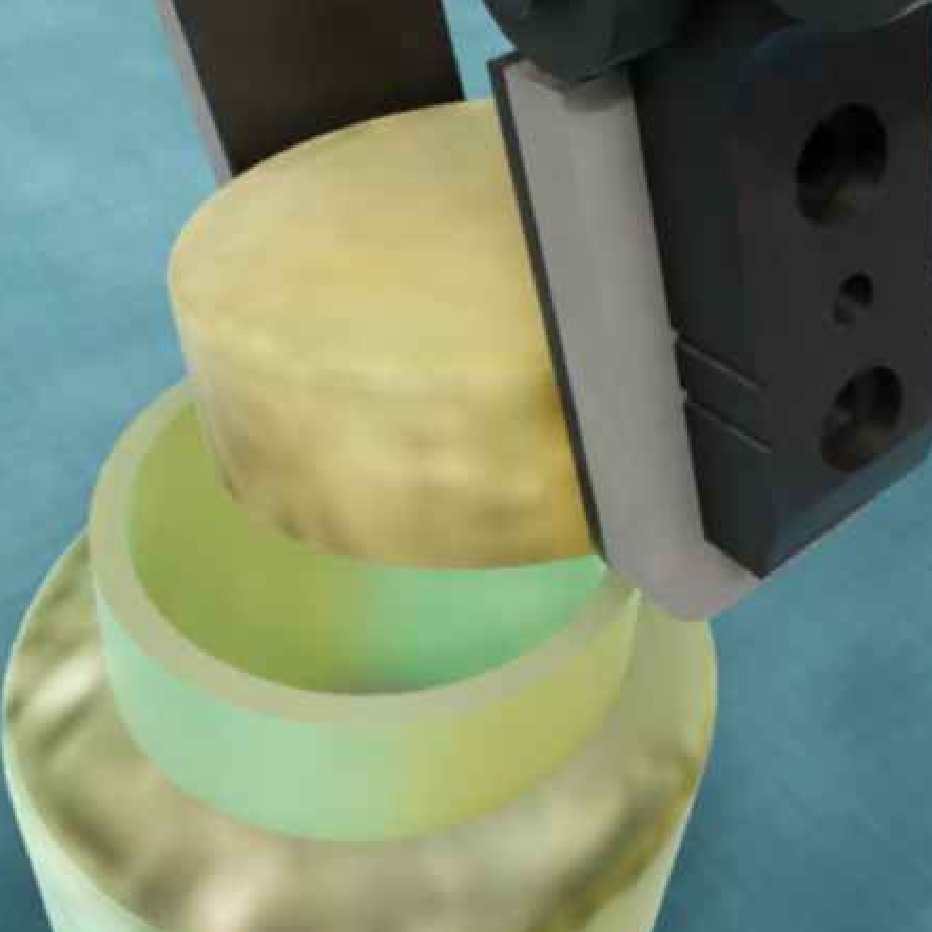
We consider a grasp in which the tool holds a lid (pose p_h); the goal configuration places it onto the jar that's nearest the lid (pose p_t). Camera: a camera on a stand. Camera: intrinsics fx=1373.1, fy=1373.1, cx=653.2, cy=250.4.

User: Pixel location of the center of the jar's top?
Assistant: [381, 492]

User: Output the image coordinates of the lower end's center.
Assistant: [514, 375]

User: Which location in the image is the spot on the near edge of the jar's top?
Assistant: [354, 729]

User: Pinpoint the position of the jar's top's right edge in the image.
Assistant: [652, 503]

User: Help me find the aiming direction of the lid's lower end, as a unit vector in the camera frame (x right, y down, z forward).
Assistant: [0.06, 0.89, 0.45]

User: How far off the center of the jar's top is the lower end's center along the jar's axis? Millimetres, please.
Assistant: 7 mm

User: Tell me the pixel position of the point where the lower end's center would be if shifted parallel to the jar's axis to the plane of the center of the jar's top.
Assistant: [508, 442]

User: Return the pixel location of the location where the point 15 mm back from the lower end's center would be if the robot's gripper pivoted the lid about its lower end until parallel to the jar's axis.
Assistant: [530, 218]

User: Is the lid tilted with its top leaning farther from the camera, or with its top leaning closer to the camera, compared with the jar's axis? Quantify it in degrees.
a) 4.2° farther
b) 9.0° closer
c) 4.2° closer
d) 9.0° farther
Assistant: d

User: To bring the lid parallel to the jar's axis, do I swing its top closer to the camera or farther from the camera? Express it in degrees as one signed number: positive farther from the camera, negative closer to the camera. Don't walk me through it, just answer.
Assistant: -9.0

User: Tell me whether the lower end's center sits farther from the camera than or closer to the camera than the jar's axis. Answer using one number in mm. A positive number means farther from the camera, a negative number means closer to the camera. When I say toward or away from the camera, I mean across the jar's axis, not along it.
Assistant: 6

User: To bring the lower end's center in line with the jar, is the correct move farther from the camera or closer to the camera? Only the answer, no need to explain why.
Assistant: closer

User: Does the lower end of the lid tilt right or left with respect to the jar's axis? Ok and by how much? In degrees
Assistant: right, 10.0°

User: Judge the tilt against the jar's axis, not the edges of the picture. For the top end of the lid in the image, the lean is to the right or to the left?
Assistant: left
